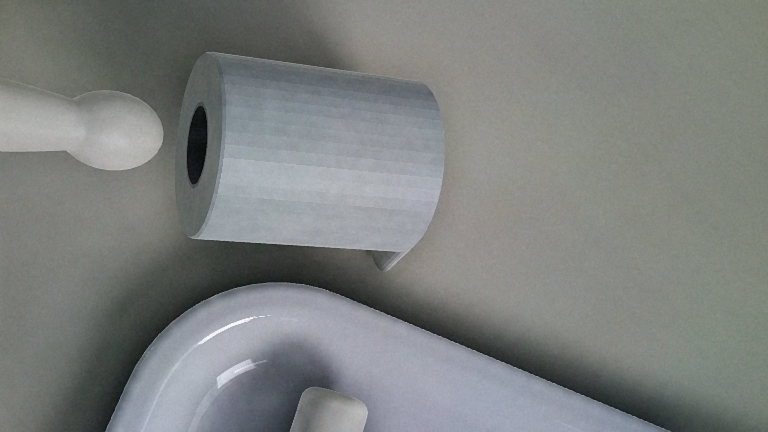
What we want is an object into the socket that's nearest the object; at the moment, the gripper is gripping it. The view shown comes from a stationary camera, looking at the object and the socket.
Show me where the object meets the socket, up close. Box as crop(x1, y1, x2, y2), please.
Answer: crop(0, 0, 330, 330)
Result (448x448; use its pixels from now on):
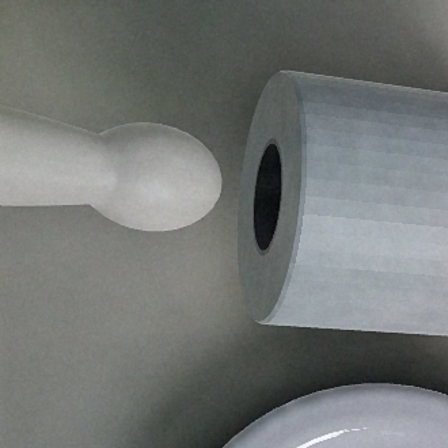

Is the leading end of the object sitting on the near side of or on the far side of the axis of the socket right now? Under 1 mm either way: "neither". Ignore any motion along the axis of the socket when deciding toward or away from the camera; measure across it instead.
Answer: Near side

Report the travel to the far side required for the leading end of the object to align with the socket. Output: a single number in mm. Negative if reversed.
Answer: +2.7

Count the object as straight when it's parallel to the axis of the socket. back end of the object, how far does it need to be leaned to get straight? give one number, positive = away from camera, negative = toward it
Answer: +17°

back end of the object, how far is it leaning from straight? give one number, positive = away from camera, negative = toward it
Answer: -17°
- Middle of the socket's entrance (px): [267, 197]
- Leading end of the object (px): [216, 186]
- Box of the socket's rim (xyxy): [253, 143, 281, 250]
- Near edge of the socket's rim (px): [280, 198]
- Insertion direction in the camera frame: [0.91, 0.07, 0.41]
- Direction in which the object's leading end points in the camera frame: [0.75, 0.07, 0.65]
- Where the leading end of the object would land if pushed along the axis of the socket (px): [272, 192]
